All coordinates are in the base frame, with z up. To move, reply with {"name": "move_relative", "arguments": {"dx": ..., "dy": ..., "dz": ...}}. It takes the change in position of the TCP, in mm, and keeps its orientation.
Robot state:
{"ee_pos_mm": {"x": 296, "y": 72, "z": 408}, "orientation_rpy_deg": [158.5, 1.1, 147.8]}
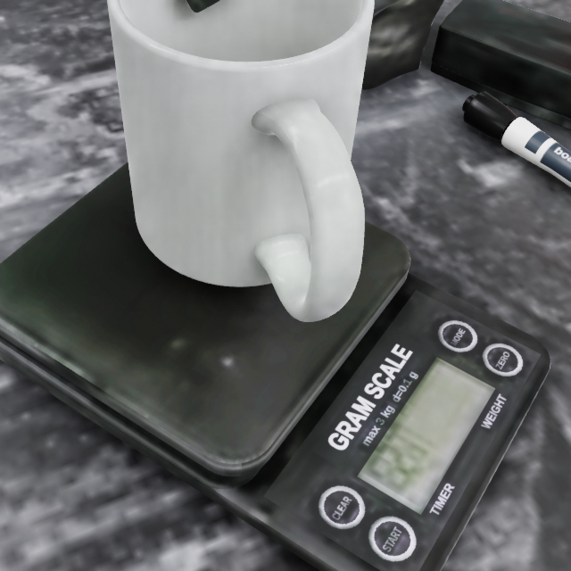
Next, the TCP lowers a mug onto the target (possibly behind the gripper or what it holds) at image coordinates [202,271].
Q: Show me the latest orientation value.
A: [158.5, 1.1, 147.8]
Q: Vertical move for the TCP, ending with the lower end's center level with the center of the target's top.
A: {"name": "move_relative", "arguments": {"dx": 0, "dy": 0, "dz": -13}}
